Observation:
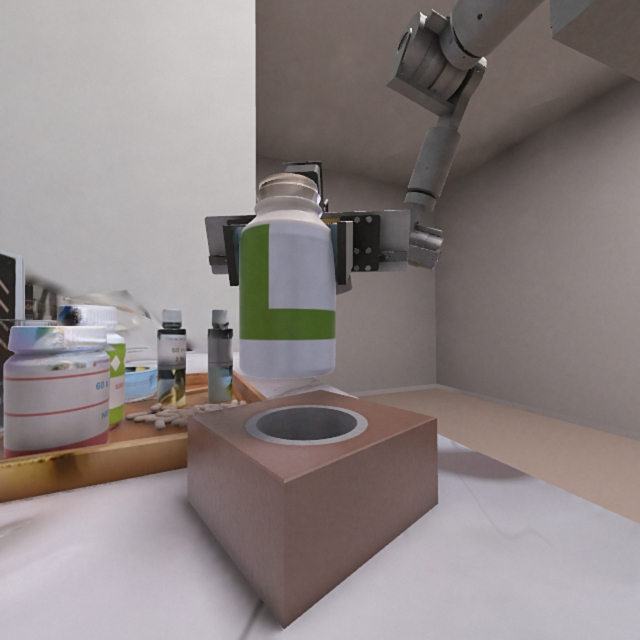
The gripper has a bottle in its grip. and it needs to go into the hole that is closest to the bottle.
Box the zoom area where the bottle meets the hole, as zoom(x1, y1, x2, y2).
zoom(80, 130, 460, 510)
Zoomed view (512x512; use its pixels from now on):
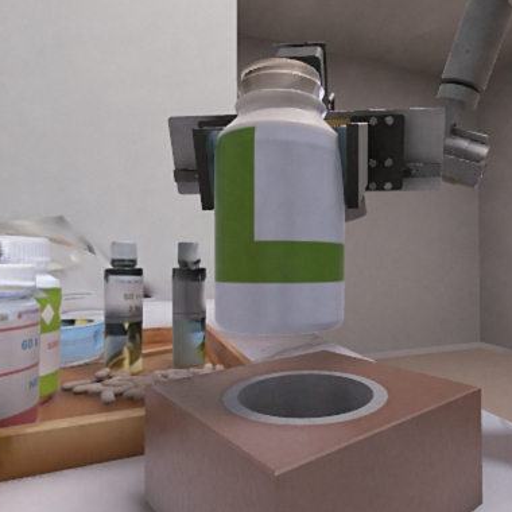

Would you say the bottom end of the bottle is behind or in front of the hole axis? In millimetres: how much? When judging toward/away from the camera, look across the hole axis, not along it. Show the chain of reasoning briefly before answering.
Leading end at (280, 325), hole at (306, 392)
Gap along the axis ≈ 25.5 mm
Pushed straight in, it lands at (280, 391)
Its miss has a component of 1.4 px away from the viewer
Scale that way ≈ 0.84 px/mm
Offset = 1.4 / 0.84 = 1.7 mm
Answer: Behind, 1.7 mm

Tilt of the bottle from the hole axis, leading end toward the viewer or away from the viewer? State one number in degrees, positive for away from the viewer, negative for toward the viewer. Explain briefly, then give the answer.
If it were straight, the bottle would be seen about 81° from end-on
It's seen about 82° from end-on
Its top leans 82 - 81 = 1° away from the viewer, so its leading end points toward the viewer
Answer: -1

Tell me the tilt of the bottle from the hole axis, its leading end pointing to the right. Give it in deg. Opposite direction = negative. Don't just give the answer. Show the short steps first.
Leading end at (280, 325)
50 mm back along its center line: (280, 196)
If it were straight, that would be at (279, 195)
The difference has a component of 0.8 px to the right
At about 2.59 px/mm, that's 0.8 / 2.59 = 0.3 mm
Its top leans asin(0.3 / 50) = 0° that way
Answer: 0

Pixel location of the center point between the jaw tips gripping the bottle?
(277, 168)

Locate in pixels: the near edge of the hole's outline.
(308, 418)

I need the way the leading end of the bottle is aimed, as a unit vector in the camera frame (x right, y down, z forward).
[0.00, 1.00, -0.03]

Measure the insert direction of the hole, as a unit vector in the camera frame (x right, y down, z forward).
[0.01, 1.00, -0.02]

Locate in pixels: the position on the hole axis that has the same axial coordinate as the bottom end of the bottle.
(305, 325)
